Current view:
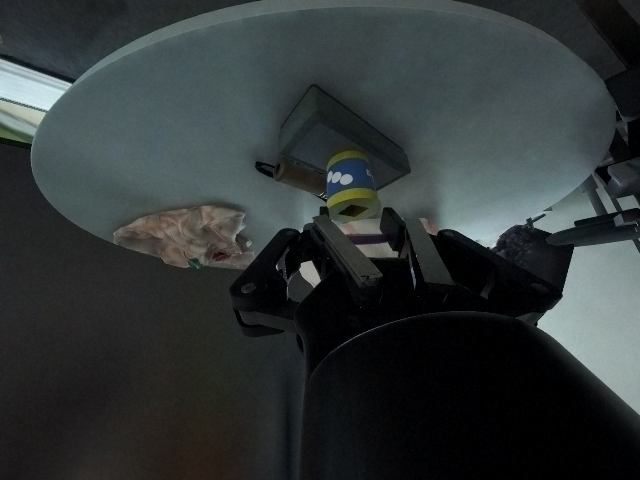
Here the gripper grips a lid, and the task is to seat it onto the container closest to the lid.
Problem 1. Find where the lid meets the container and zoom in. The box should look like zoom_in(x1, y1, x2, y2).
zoom_in(310, 160, 410, 260)
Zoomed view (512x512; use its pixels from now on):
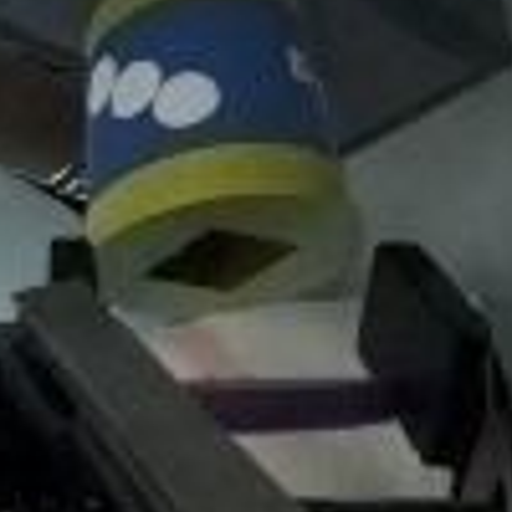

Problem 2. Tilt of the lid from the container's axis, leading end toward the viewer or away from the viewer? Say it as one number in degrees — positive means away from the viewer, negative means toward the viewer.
-19

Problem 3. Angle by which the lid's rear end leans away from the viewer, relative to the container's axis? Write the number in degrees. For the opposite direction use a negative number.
19
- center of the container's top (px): (220, 264)
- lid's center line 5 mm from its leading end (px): (237, 414)
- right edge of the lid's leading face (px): (404, 378)
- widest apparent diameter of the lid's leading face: 327 px
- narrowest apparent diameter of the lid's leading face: 11 px
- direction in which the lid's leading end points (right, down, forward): [-0.04, -1.00, -0.05]
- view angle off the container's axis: 66 degrees
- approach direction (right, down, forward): [-0.06, -0.96, 0.29]
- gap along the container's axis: 0.0220 m
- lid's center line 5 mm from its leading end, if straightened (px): (240, 413)
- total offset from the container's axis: 0.0016 m
